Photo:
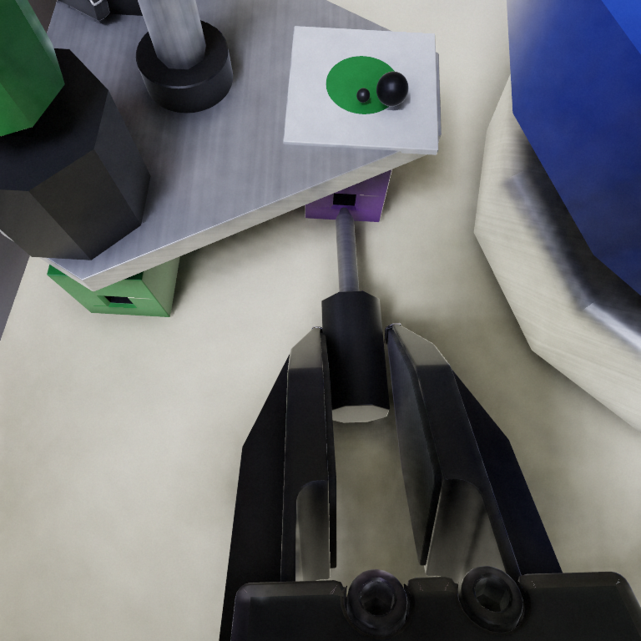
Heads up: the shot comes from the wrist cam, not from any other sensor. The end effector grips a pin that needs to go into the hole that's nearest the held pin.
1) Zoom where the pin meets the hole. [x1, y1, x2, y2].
[250, 170, 420, 340]
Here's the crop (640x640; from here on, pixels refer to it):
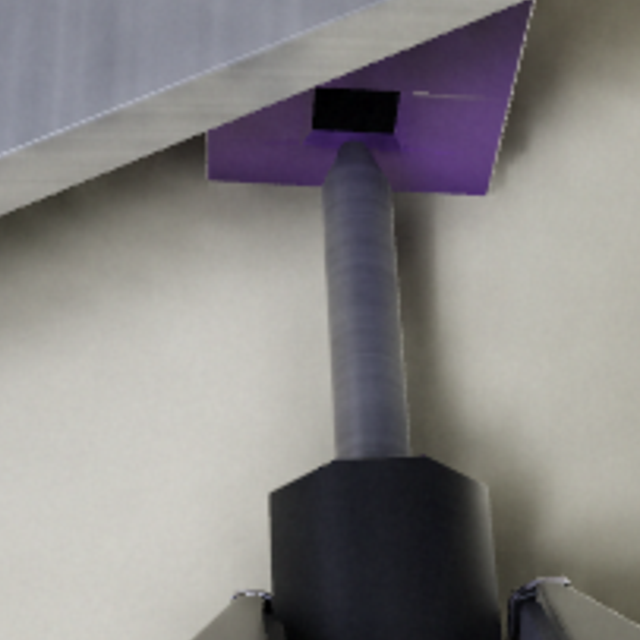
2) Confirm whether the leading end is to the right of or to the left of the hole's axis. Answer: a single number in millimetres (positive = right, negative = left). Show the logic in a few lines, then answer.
Leading end at (352, 146), hole at (355, 116)
Gap along the axis ≈ 3.5 mm
Pushed straight in, it lands at (355, 104)
Its miss has a component of 0.7 px left
Scale that way ≈ 13.73 px/mm
Offset = 0.7 / 13.73 = 0.1 mm
Final answer: -0.1
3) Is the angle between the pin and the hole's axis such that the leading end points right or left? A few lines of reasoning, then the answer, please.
Leading end at (352, 146)
30 mm back along its center line: (376, 516)
If it were straight, that would be at (332, 535)
The difference has a component of 42.6 px right
At about 15.2 px/mm, that's 42.6 / 15.2 = 2.8 mm
Its back end leans asin(2.8 / 30) = 5° that way, so its leading end points left
Final answer: Left
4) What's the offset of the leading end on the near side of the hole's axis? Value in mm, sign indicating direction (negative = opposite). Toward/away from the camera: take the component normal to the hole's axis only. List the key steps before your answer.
Leading end at (352, 146), hole at (355, 116)
Gap along the axis ≈ 3.5 mm
Pushed straight in, it lands at (355, 104)
Its miss has a component of 12.5 px to the near side
Scale that way ≈ 7.73 px/mm
Offset = 12.5 / 7.73 = 1.6 mm
Final answer: 1.6
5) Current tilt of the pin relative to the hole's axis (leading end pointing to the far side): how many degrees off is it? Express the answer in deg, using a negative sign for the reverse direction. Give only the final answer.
6
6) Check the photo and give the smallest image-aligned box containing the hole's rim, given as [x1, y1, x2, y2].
[312, 89, 399, 142]
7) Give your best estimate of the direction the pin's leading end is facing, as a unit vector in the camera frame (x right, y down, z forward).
[-0.03, -0.90, 0.44]
